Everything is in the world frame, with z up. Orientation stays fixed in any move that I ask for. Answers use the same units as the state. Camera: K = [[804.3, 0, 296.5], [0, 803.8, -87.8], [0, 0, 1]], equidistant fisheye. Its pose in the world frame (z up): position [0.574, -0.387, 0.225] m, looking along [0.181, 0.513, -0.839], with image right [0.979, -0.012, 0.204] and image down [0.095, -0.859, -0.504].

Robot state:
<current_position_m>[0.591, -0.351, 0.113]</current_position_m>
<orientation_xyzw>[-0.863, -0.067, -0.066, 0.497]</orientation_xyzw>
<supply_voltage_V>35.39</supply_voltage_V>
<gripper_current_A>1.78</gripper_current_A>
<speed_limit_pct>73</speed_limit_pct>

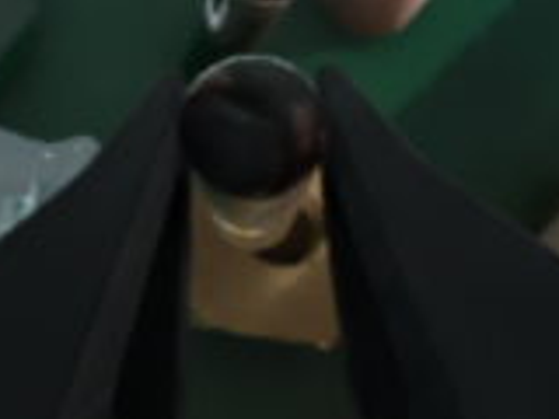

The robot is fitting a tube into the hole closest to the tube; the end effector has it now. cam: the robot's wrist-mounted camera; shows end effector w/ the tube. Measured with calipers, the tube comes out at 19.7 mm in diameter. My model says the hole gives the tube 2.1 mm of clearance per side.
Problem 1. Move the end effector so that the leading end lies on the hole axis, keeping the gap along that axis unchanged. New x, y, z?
[0.603, -0.351, 0.113]
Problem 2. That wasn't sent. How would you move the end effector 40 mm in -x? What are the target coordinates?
[0.551, -0.351, 0.113]
